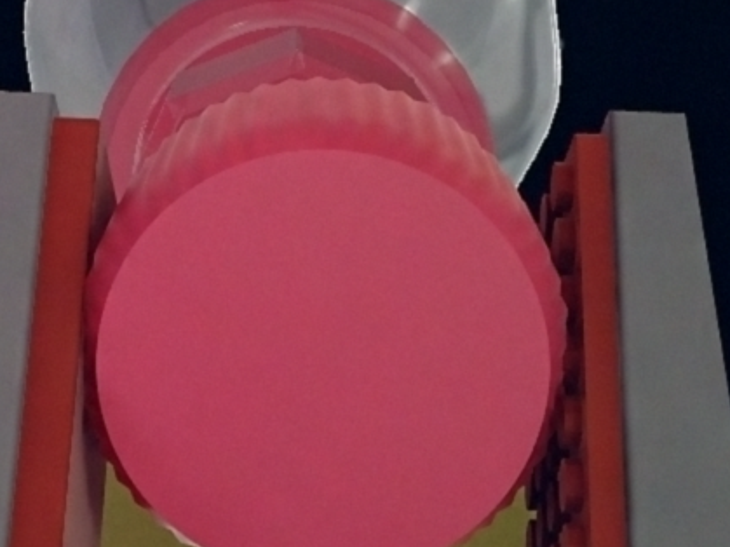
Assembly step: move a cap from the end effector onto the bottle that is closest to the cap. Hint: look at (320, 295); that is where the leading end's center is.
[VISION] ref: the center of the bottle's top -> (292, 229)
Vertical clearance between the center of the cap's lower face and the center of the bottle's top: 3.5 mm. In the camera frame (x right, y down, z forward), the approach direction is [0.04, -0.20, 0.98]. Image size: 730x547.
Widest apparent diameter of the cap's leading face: 444 px
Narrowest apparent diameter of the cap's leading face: 425 px
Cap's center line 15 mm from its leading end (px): (321, 365)
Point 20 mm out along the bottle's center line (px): (293, 312)
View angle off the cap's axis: 16°
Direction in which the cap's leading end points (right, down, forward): [0.06, -0.20, 0.98]
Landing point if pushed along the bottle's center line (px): (319, 281)

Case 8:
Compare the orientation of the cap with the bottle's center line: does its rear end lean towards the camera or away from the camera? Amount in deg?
0°

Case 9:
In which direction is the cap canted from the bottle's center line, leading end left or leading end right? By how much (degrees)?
Right, 1°

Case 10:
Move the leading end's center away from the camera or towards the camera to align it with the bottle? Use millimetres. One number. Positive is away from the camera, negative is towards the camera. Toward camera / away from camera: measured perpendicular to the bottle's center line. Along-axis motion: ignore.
-3.8

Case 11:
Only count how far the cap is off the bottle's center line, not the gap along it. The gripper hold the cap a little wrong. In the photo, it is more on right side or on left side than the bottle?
Right side

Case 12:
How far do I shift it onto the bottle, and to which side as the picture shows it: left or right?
1.7 mm to the left
